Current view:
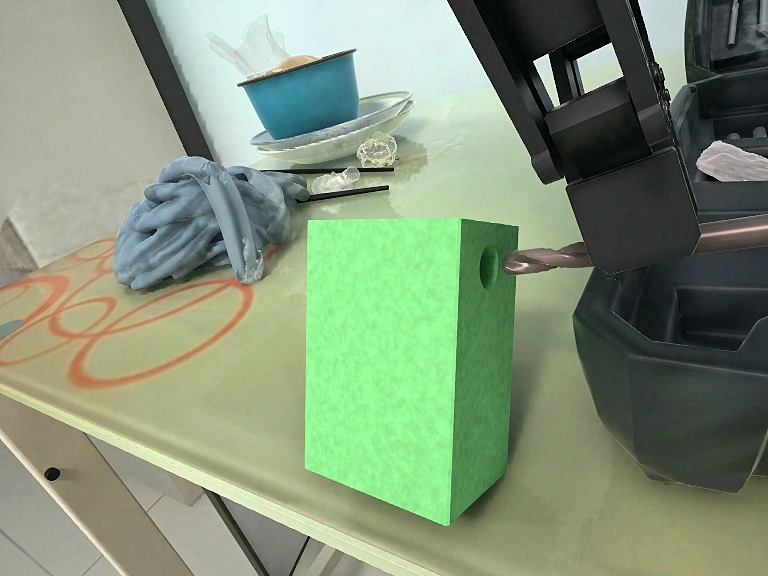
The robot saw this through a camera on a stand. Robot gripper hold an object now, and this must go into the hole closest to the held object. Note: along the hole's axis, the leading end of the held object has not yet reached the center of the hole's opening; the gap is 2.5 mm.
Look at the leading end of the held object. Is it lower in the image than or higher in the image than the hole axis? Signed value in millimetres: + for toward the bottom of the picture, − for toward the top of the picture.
-0.5

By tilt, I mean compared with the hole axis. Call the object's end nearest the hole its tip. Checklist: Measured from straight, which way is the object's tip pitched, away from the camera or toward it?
The tip is pitched 3° toward the camera.

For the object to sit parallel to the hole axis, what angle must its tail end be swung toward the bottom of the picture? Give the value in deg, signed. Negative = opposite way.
+10

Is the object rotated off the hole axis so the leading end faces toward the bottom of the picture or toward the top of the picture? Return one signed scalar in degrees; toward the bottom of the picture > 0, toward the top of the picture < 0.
+10

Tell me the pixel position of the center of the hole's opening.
(489, 266)

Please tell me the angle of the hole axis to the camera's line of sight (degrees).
66°

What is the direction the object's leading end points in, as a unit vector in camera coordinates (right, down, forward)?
[-0.83, 0.10, 0.55]

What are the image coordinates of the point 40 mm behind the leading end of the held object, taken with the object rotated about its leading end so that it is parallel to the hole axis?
(709, 274)

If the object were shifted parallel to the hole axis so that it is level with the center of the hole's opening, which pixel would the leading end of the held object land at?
(490, 264)
